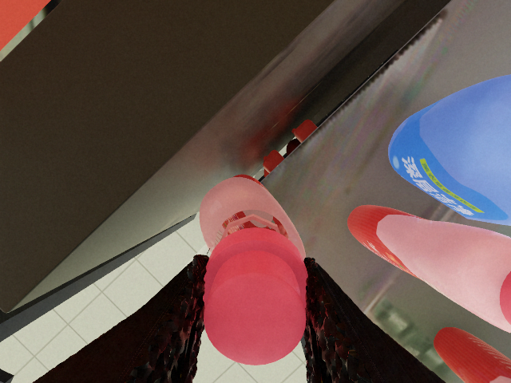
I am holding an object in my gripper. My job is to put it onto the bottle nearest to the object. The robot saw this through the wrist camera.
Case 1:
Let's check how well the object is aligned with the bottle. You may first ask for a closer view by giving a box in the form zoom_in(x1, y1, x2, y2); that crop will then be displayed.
zoom_in(150, 170, 350, 370)
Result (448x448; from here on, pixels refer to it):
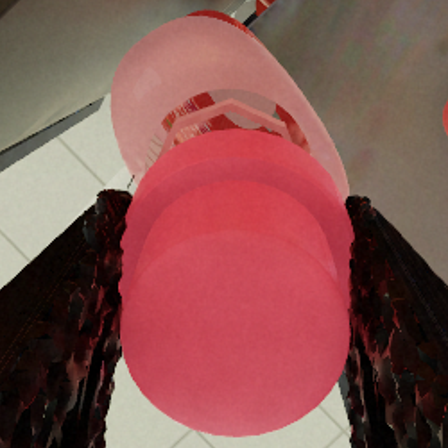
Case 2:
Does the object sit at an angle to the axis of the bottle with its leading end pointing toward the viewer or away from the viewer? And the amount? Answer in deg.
6.7° toward
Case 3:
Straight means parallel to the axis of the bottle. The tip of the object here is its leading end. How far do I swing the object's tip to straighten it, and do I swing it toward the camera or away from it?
6.7°, away from the camera
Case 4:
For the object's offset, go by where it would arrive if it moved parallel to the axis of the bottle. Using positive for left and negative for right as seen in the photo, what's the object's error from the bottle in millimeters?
-1.8 mm
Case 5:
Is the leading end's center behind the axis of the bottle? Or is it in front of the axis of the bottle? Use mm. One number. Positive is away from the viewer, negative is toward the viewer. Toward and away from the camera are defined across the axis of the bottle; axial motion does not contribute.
4.2
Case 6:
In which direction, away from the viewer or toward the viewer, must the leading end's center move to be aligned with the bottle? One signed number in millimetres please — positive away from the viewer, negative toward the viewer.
-4.2
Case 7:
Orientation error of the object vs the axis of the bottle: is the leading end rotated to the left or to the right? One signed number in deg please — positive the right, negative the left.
0.5
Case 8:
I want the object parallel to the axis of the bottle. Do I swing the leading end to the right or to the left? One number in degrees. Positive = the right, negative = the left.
-0.5
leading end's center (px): (237, 237)
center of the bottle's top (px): (227, 182)
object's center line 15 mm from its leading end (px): (236, 286)
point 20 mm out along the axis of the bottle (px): (226, 214)
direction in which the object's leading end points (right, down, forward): [0.01, -0.15, 0.99]
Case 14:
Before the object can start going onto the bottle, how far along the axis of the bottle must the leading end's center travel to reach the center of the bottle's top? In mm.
Can't tell exactly when looking along the axis: about 10 to 23 mm. A side view would help.
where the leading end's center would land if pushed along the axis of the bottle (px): (237, 204)
